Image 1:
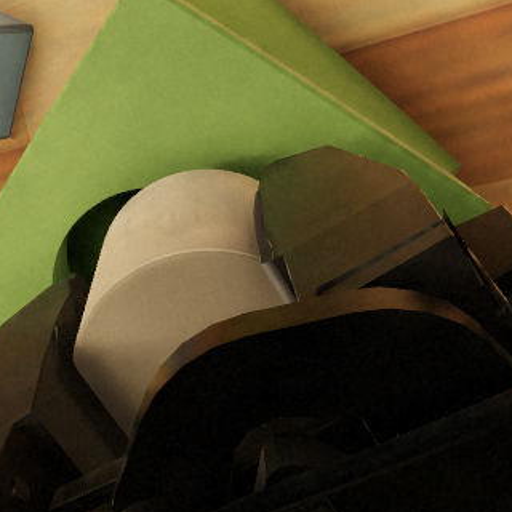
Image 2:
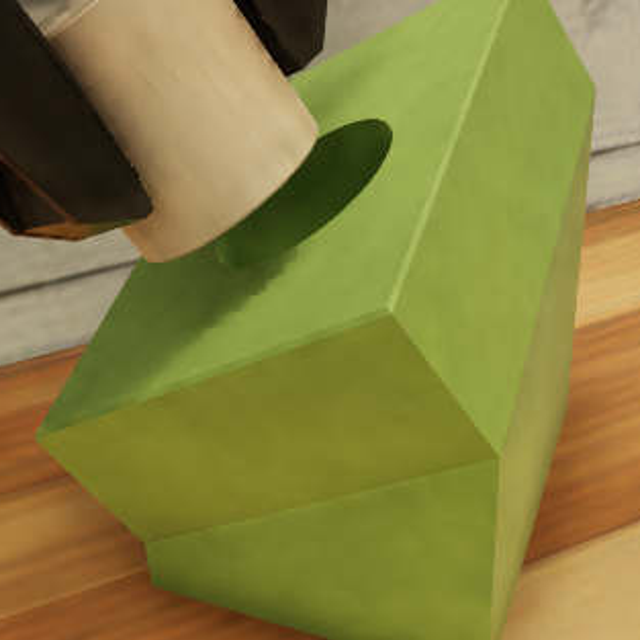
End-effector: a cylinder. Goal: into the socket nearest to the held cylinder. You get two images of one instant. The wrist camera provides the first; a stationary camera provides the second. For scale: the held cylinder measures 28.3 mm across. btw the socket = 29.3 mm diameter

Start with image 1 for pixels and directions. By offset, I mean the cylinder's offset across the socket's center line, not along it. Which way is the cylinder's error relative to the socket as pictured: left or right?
Right

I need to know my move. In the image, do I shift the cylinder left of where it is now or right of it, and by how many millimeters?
Left of it, 7 mm

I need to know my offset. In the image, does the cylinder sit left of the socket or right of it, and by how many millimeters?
Right of it, 7 mm

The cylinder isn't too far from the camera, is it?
No, it isn't.

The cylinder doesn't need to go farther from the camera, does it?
Yes, it does.

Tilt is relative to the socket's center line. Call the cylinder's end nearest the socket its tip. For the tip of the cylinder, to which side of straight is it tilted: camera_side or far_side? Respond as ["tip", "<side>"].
["tip", "camera_side"]
